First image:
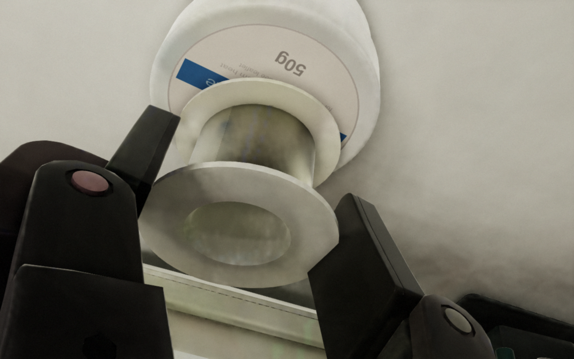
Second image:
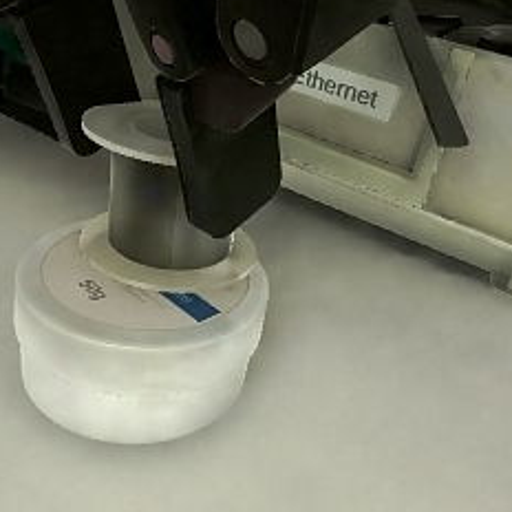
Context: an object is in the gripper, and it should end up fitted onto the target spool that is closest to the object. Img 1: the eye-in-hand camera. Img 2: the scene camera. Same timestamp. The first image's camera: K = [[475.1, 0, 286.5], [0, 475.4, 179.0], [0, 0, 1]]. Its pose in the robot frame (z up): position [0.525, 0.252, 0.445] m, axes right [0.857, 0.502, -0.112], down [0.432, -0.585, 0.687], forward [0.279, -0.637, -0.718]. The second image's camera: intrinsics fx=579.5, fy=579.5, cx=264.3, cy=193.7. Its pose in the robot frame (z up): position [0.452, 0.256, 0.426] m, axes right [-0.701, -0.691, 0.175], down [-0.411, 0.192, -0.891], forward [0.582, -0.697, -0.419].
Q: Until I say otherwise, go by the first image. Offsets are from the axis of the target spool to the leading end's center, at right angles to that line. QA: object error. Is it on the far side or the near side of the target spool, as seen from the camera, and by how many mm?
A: Far side, 9.9 mm

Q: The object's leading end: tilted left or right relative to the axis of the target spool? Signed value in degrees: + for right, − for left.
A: -1
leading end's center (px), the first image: (257, 144)
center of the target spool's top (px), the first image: (261, 111)
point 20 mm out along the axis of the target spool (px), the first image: (247, 163)
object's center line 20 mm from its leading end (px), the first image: (245, 198)
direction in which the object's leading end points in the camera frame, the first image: [0.10, -0.70, 0.71]
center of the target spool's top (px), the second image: (149, 267)
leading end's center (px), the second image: (170, 245)
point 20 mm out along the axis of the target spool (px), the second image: (157, 194)
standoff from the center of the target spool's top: 0.13 cm
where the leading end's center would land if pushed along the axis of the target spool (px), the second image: (169, 250)
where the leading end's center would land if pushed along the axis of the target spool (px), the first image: (258, 141)
